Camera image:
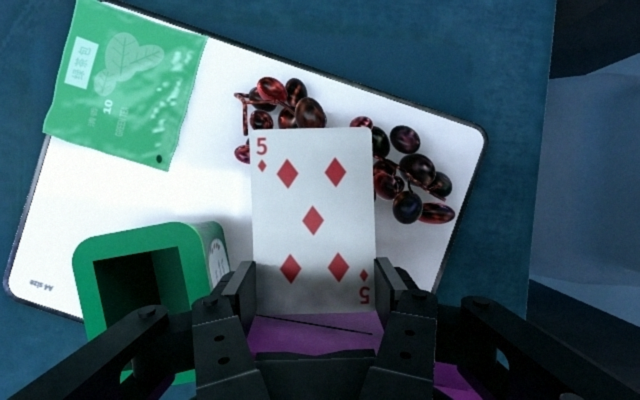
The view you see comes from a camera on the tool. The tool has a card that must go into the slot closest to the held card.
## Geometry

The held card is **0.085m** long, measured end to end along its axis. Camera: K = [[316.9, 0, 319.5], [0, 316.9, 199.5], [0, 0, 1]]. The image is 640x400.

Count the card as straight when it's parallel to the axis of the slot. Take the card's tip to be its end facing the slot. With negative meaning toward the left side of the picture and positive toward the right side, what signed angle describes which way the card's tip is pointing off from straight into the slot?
+12°

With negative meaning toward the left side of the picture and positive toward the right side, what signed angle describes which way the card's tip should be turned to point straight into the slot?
-12°

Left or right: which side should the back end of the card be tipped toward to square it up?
Right

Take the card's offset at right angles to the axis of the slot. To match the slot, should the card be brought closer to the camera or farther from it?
Farther

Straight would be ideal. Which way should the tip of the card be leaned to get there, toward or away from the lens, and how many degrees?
Away from the lens, 2°
